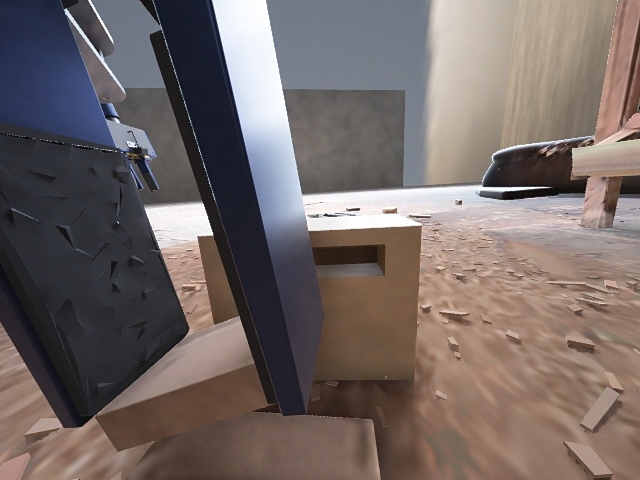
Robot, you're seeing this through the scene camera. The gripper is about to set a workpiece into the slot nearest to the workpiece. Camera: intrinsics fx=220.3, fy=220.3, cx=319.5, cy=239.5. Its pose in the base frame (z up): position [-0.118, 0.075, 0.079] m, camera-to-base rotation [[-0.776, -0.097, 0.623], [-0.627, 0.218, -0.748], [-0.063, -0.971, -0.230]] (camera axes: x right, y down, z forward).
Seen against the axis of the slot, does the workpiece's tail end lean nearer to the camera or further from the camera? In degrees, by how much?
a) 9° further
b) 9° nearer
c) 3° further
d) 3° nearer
d
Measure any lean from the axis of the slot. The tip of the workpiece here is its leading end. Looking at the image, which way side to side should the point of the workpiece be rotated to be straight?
Left
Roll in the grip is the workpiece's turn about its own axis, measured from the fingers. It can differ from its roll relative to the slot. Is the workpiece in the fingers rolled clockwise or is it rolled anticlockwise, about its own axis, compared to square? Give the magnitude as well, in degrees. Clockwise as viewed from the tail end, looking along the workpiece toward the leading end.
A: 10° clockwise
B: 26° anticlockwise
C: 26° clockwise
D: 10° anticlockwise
D
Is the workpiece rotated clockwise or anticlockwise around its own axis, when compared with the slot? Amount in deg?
20° anticlockwise
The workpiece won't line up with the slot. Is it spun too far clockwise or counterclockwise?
It's spun 20° too far counterclockwise.
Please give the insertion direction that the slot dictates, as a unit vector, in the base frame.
[0.59, -0.81, 0.00]
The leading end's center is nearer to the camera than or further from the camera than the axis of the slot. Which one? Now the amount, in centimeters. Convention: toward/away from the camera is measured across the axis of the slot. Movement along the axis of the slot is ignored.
1.8 cm further
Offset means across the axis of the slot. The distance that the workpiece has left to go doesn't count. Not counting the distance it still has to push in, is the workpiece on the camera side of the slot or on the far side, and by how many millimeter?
On the far side, 18 mm.
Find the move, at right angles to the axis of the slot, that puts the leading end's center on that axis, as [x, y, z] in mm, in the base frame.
[-20.1, -14.7, 8.7]
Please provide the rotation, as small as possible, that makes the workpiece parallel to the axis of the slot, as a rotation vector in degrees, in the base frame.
[-3, -2, 1]
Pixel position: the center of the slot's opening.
(333, 262)
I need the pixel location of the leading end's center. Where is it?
(244, 328)
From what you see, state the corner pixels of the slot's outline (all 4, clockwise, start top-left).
(281, 248), (385, 244), (385, 275), (284, 279)
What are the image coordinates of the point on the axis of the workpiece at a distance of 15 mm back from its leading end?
(215, 369)
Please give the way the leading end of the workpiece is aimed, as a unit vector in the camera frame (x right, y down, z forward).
[0.07, -0.18, 0.98]
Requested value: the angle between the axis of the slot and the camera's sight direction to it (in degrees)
19
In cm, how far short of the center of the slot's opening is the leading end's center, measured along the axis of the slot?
2.6 cm
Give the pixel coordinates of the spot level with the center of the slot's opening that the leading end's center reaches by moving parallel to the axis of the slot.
(270, 286)
